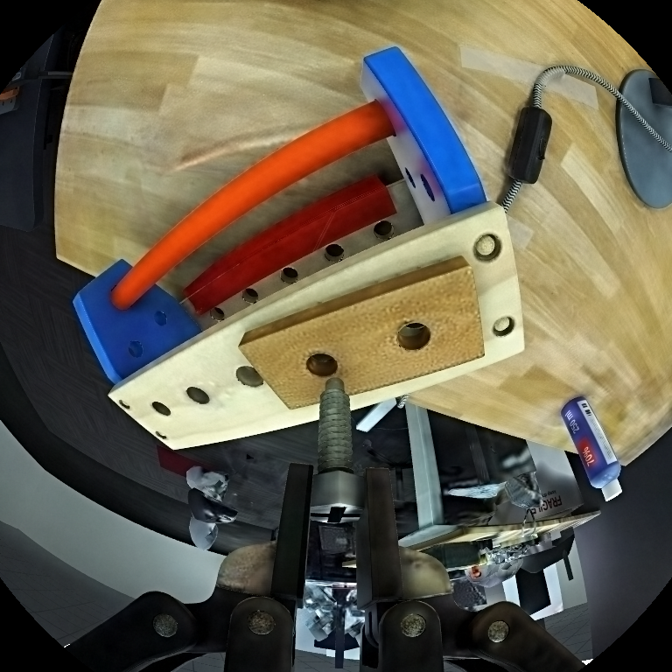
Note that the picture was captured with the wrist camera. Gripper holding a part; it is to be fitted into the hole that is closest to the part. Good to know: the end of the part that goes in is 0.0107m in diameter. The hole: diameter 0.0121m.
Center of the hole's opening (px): (321, 366)
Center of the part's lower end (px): (334, 383)
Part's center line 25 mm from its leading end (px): (335, 438)
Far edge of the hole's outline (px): (321, 377)
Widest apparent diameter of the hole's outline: 32 px
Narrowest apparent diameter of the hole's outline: 22 px
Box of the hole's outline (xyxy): [306, 354, 337, 376]
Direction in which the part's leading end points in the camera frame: [-0.01, -0.61, 0.79]
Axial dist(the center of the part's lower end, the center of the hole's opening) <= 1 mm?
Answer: No
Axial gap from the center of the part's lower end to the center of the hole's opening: 4.6 mm
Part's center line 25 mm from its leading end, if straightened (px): (330, 439)
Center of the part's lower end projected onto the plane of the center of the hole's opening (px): (335, 375)
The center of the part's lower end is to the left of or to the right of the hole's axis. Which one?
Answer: Right
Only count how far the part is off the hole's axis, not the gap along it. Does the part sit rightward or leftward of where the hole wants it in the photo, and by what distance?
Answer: Rightward, 5.6 mm
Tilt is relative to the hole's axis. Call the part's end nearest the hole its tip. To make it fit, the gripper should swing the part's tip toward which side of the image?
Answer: Right
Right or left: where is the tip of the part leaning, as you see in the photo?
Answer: left
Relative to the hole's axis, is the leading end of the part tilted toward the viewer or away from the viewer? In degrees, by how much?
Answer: 1° away
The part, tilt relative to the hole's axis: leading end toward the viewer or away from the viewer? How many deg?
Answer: 1° away
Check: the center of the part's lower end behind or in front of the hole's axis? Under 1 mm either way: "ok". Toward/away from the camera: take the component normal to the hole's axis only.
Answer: Behind
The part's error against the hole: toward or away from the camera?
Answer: Away
